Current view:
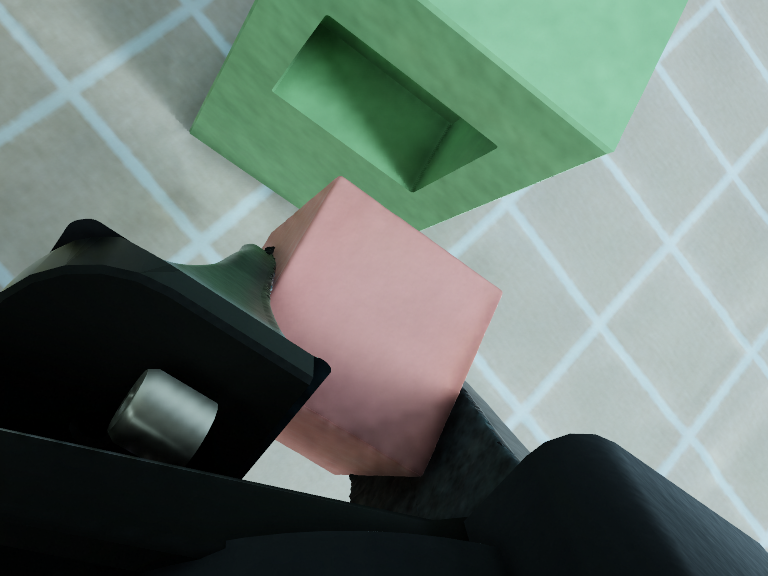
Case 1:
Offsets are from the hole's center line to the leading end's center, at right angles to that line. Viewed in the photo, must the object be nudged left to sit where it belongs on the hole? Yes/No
Yes
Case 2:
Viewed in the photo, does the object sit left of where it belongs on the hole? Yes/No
No
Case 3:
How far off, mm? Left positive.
-13.8 mm
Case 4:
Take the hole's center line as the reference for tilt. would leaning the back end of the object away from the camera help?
yes
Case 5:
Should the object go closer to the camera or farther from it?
Closer
